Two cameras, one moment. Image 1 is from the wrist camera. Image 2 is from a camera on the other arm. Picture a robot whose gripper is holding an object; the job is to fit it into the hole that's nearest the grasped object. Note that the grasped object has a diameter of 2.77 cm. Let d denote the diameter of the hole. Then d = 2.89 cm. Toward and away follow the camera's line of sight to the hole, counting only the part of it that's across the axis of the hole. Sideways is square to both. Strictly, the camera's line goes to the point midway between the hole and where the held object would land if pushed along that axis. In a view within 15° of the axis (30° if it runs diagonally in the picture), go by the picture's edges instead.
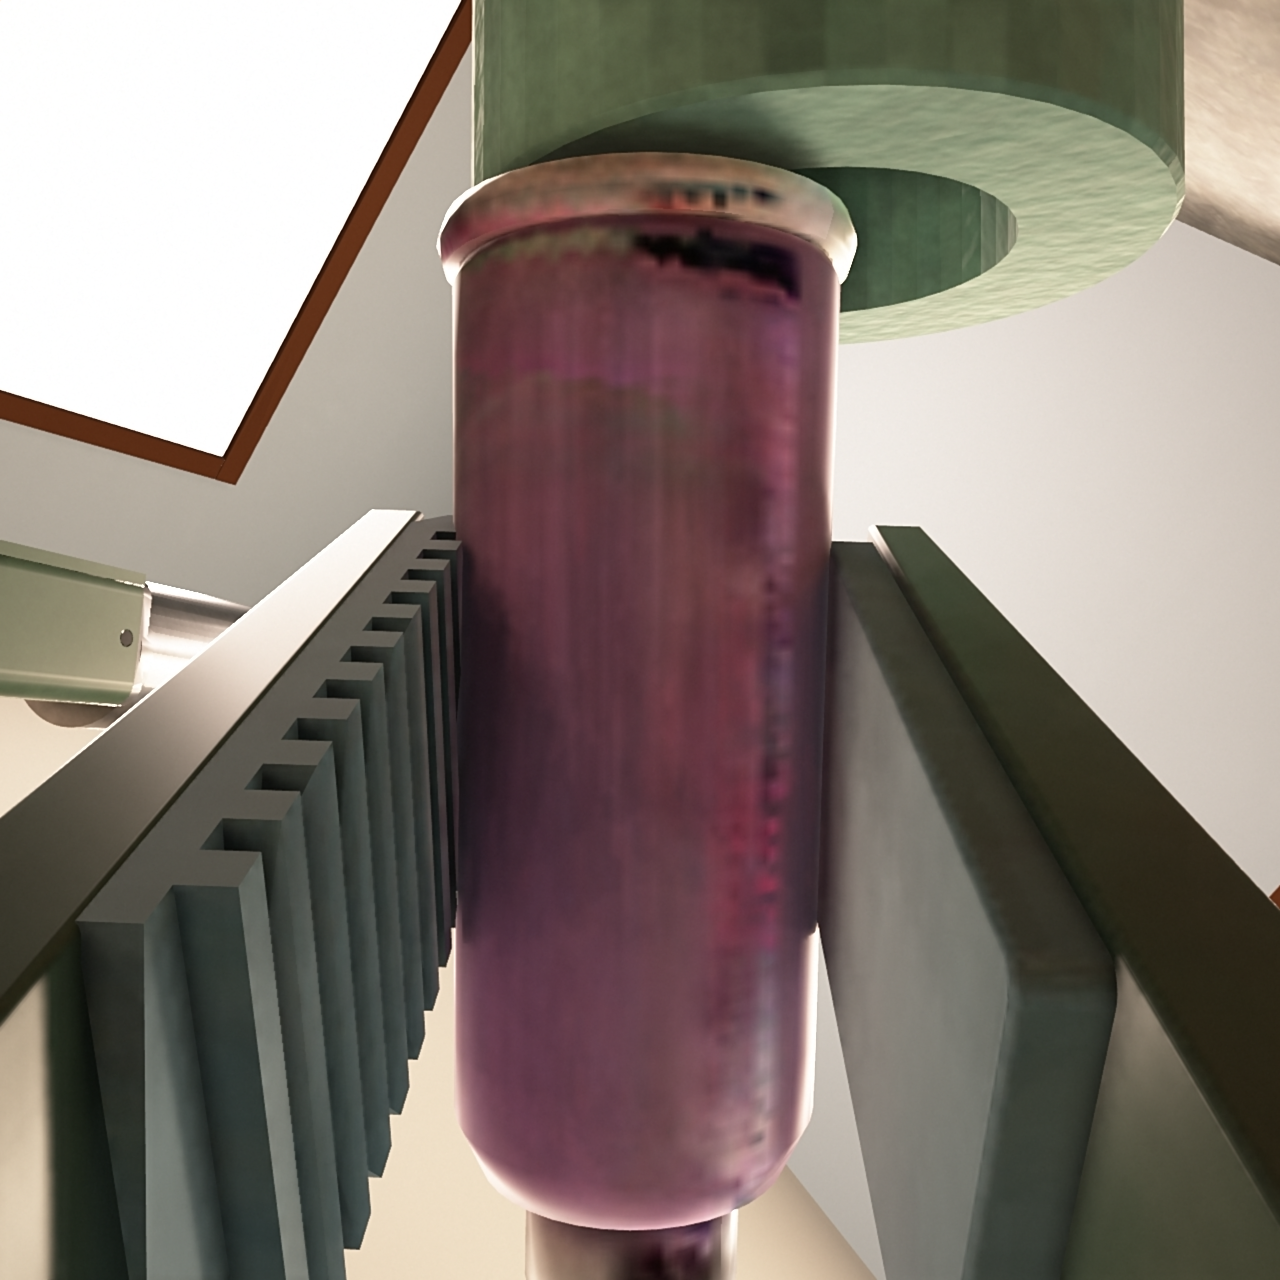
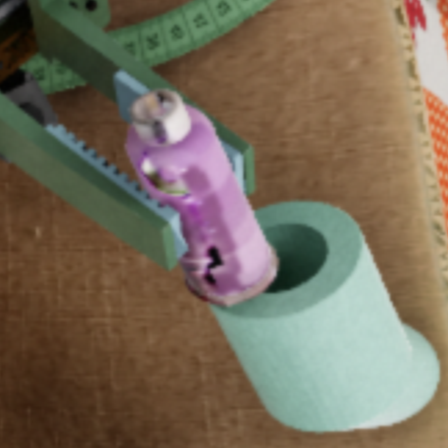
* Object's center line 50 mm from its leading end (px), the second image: (181, 155)
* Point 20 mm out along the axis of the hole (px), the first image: (811, 527)
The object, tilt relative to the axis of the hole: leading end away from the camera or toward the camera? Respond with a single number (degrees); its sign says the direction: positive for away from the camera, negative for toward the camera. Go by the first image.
-3
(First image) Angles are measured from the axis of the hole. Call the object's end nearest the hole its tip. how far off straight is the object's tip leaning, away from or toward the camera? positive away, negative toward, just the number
-3°
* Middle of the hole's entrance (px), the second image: (279, 257)
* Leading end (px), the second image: (232, 271)
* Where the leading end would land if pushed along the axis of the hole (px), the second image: (233, 274)
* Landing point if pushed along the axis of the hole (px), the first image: (646, 212)
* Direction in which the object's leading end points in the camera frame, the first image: [0.00, -1.00, -0.03]
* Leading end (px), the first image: (646, 233)
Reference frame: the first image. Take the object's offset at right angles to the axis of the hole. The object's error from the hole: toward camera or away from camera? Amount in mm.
Toward camera, 8.4 mm.
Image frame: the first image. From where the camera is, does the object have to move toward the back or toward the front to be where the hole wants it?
back
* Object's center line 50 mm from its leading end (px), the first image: (648, 980)
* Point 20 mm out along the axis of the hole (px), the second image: (258, 212)
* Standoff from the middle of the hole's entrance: 1.4 mm
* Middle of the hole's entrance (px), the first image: (811, 253)
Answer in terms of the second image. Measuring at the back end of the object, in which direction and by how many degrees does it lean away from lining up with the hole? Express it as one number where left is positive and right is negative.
-2°
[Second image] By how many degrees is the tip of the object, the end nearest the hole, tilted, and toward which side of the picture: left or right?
2° to the left
